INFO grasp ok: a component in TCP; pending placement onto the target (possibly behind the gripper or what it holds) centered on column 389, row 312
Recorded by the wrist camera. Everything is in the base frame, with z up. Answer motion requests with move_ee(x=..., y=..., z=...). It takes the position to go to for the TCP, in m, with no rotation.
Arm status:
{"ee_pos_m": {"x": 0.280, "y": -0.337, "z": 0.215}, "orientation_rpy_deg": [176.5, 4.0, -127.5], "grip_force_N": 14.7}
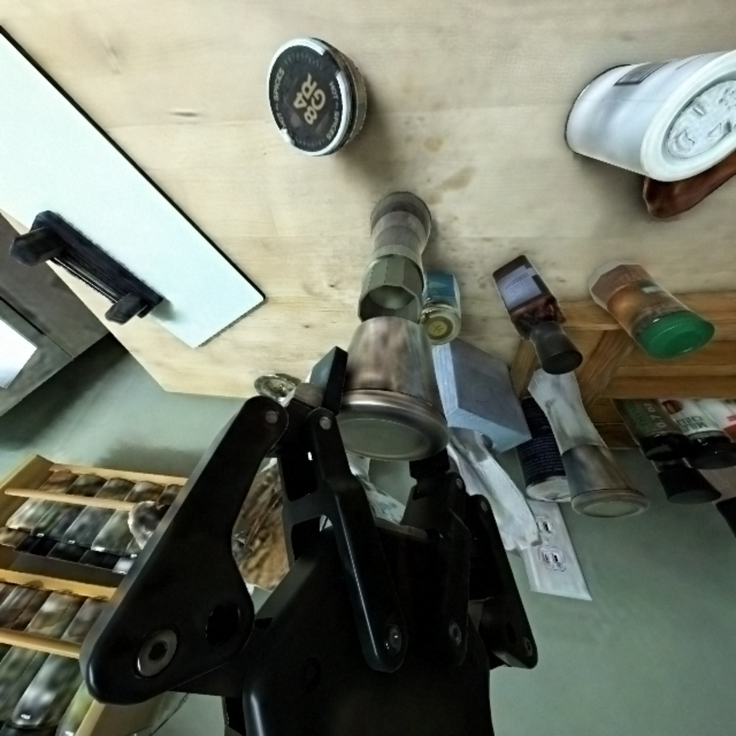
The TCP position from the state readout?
{"x": 0.280, "y": -0.337, "z": 0.215}

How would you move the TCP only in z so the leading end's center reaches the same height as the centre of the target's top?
move_ee(x=0.280, y=-0.337, z=0.191)

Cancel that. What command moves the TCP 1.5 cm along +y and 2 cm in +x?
move_ee(x=0.300, y=-0.322, z=0.215)
